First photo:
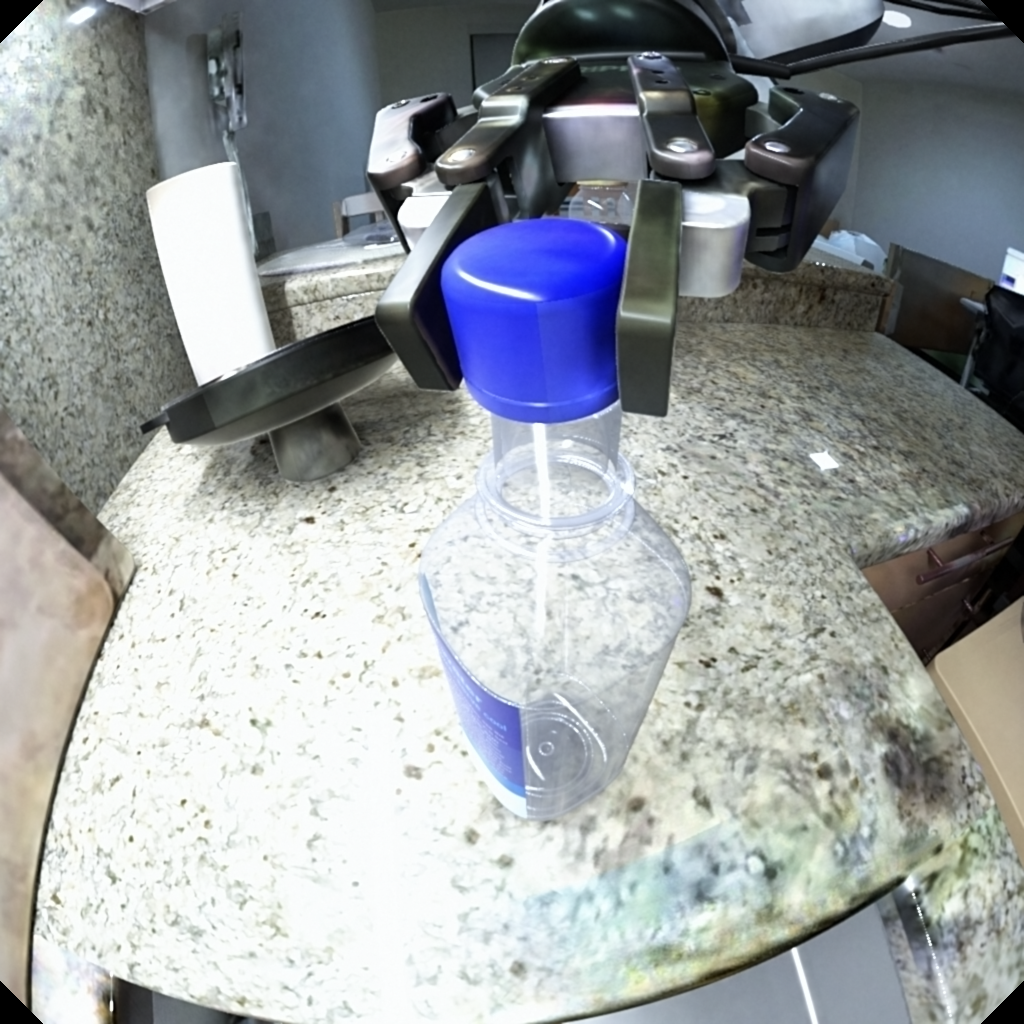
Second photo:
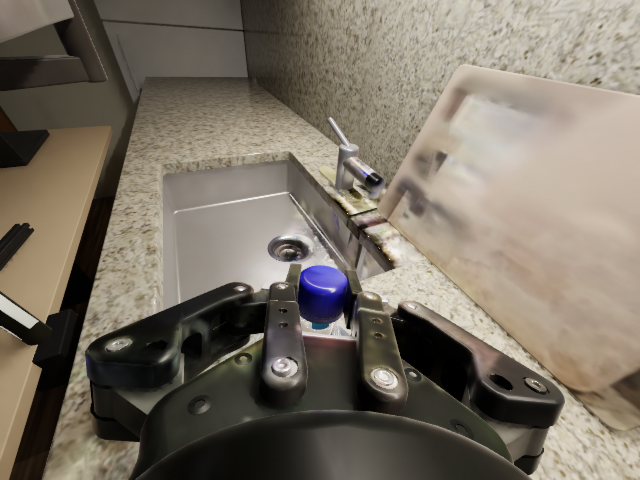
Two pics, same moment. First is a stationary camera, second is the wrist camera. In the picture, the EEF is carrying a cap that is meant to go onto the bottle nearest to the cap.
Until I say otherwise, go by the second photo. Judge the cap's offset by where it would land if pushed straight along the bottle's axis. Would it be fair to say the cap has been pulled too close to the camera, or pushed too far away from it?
pushed
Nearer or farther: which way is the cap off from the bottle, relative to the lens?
Farther
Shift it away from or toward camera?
Toward
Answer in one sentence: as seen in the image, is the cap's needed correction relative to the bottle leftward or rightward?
Its needed correction is leftward.
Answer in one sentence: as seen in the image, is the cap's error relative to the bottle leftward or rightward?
Its error is rightward.
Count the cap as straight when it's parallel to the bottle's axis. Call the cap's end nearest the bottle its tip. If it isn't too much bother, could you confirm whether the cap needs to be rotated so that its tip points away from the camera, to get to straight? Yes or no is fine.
Yes
